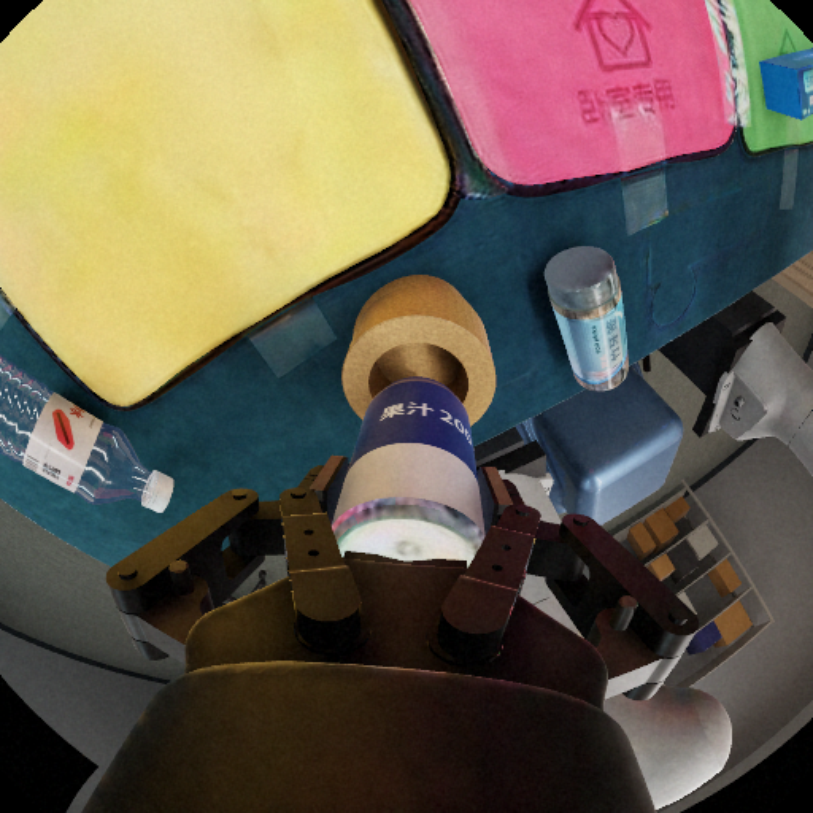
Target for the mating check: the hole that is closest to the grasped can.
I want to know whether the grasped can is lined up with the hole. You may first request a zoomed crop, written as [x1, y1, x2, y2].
[230, 260, 640, 670]
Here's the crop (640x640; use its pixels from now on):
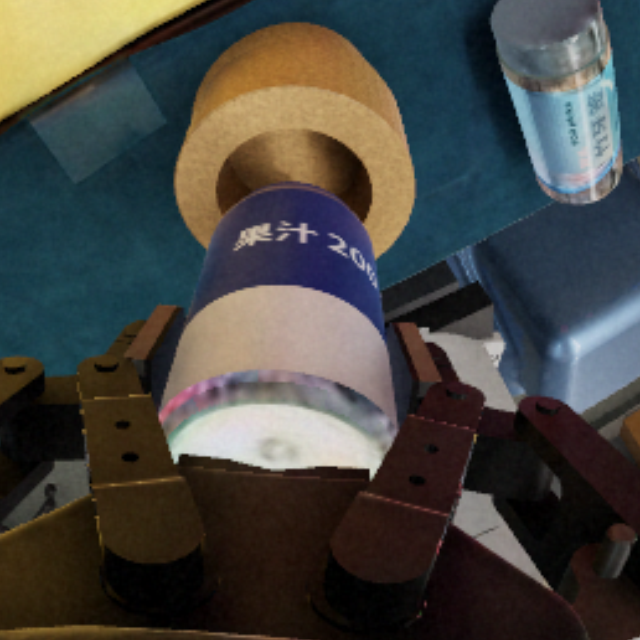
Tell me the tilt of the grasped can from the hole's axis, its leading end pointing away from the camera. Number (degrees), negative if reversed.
+10
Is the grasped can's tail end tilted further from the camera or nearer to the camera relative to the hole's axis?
nearer
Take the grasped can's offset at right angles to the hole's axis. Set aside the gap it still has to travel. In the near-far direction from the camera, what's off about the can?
It's too far from the camera.
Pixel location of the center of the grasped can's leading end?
(292, 244)
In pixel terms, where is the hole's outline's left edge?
(216, 192)
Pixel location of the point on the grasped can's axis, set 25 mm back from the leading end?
(289, 284)
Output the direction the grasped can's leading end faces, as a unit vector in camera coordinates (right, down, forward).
[0.06, -0.48, 0.87]
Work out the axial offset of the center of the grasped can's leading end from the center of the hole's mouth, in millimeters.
13.7
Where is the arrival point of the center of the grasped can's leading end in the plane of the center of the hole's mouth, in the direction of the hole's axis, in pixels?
(293, 220)
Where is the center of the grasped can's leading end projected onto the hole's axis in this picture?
(292, 220)
